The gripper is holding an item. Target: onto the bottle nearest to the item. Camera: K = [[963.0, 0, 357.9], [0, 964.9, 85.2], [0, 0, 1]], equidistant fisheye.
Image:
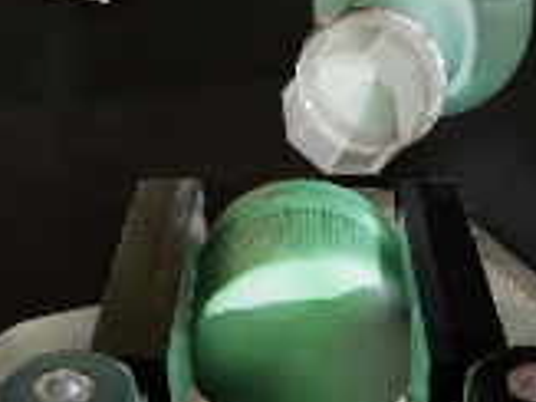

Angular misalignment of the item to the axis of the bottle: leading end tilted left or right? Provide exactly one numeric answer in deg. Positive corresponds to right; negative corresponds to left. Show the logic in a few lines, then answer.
Leading end at (302, 269)
10 mm back along its center line: (302, 315)
If it were straight, that would be at (277, 311)
The difference has a component of 23.9 px right
At about 8.52 px/mm, that's 23.9 / 8.52 = 2.8 mm
Its tail end leans asin(2.8 / 10) = 16° that way, so its leading end points left
Answer: -16

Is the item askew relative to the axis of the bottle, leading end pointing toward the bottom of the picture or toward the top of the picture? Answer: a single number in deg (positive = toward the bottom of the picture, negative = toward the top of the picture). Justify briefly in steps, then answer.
Leading end at (302, 269)
10 mm back along its center line: (302, 315)
If it were straight, that would be at (277, 311)
The difference has a component of 2.0 px toward the bottom of the picture
At about 7.45 px/mm, that's 2.0 / 7.45 = 0.3 mm
Its tail end leans asin(0.3 / 10) = 2° that way, so its leading end points toward the top of the picture
Answer: -2

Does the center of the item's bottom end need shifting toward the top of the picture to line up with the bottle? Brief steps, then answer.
Leading end at (302, 269), bottle at (344, 116)
Gap along the axis ≈ 35.9 mm
Pushed straight on, it lands at (368, 159)
Its miss has a component of 40.7 px toward the bottom of the picture
Scale that way ≈ 6.03 px/mm
Offset = 40.7 / 6.03 = 6.7 mm
Answer: Yes
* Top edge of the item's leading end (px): (299, 178)
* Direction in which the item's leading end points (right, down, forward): [-0.05, -0.34, 0.94]
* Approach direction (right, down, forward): [0.24, -0.31, 0.92]
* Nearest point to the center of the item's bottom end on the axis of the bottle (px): (270, 217)
